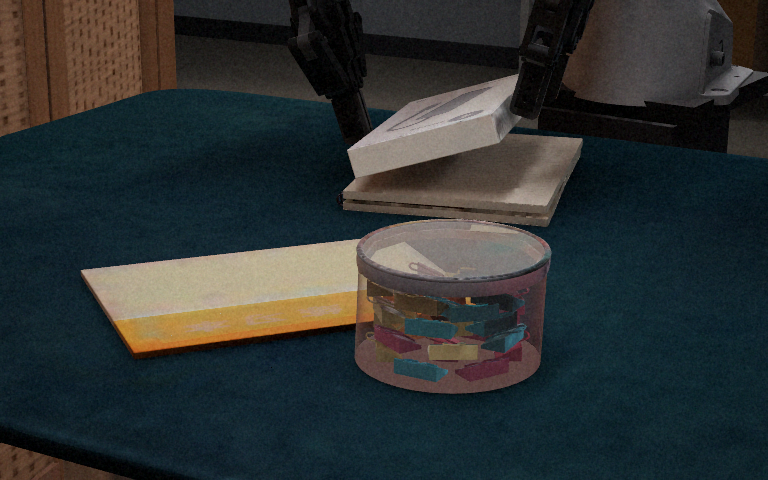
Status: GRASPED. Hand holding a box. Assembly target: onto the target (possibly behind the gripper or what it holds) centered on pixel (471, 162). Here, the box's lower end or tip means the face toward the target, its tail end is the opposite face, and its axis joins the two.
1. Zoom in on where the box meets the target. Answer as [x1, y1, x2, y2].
[200, 0, 620, 420]
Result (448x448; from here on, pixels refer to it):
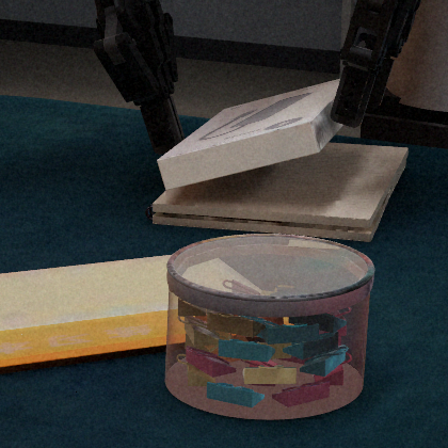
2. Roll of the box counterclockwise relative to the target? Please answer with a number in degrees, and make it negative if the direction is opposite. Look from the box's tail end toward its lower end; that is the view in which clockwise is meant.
0
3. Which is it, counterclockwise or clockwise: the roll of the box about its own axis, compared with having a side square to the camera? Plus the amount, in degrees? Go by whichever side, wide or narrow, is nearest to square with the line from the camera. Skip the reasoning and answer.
15° clockwise
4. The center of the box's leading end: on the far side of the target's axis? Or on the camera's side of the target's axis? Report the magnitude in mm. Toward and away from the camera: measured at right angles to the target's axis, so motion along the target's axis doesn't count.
Hard to tell from this view: probably between 17.0 mm to the camera's side and 4.0 mm to the camera's side. A closer look or another angle would help.
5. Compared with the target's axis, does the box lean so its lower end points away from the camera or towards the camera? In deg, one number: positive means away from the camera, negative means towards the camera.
-5
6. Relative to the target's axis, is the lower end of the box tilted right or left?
Right
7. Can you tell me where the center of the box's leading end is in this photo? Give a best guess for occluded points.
[272, 142]
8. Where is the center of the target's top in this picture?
[289, 173]
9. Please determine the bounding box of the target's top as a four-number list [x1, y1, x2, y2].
[151, 135, 409, 219]
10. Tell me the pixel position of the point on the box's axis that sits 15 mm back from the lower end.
[266, 122]
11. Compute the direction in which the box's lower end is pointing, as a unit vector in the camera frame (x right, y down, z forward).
[0.28, 0.94, 0.20]
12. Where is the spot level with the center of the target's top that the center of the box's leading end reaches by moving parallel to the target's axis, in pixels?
[271, 175]
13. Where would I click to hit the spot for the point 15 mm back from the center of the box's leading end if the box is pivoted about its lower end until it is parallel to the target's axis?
[272, 122]
